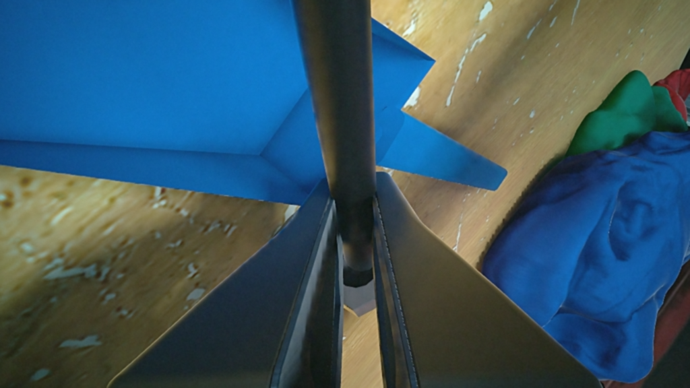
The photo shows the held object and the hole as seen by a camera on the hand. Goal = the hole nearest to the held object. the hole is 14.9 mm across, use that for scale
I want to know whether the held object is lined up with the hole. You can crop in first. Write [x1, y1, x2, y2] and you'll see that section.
[280, 160, 410, 290]
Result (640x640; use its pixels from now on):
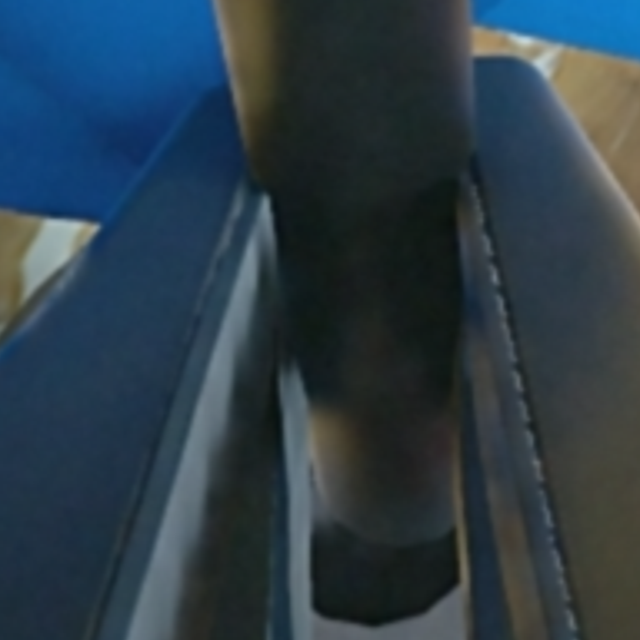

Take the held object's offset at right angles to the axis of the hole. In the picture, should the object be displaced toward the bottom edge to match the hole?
Yes

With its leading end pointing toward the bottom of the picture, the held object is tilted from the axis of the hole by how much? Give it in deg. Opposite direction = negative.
+8

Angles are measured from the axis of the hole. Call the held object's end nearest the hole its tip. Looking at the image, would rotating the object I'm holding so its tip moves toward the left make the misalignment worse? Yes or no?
Yes

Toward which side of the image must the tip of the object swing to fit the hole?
Right

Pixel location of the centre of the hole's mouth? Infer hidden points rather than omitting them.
[371, 512]

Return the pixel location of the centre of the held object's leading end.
[401, 471]

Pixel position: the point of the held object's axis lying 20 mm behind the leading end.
[385, 339]

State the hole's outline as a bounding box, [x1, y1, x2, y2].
[260, 403, 484, 626]

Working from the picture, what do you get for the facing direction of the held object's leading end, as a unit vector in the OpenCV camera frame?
[0.08, 0.50, 0.86]

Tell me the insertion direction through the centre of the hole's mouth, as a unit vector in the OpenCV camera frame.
[0.12, 0.37, 0.92]

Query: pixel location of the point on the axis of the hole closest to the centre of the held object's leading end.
[368, 505]

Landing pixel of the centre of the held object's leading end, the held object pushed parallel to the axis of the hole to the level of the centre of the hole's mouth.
[404, 479]
